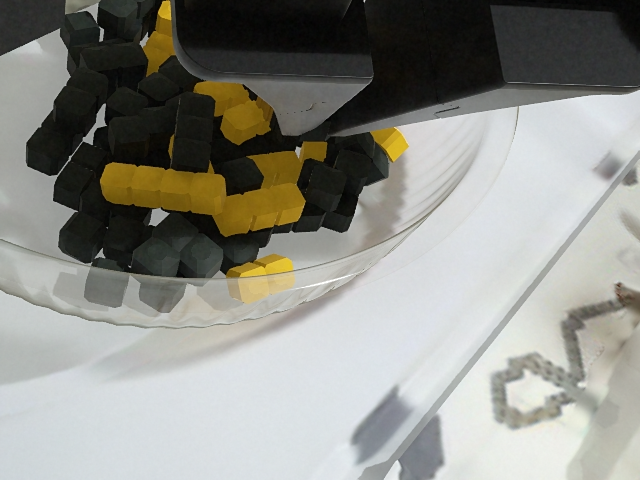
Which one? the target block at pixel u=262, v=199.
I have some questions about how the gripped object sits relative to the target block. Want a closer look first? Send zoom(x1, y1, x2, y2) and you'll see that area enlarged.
zoom(140, 30, 390, 280)
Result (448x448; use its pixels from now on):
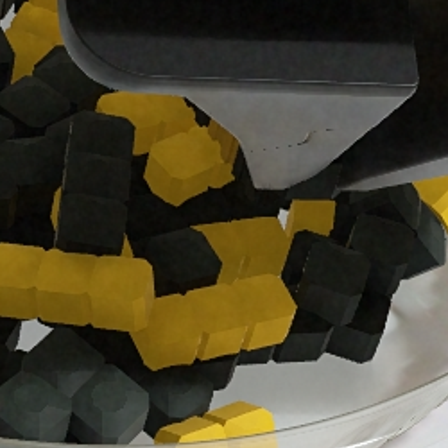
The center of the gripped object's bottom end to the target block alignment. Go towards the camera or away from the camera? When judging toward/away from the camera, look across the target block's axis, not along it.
Towards
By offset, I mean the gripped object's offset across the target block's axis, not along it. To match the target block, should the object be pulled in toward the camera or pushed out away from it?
Pulled in
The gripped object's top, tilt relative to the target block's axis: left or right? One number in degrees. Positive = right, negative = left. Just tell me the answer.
-1
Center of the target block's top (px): (219, 303)
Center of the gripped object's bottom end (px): (302, 174)
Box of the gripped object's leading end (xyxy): [263, 149, 341, 200]
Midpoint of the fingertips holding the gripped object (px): (297, 160)
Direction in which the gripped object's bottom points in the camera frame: [-0.21, 0.60, 0.77]
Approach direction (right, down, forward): [-0.24, 0.61, 0.76]
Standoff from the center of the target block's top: 22 mm
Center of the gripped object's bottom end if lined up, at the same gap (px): (254, 187)
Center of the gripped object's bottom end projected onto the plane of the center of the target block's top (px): (264, 290)
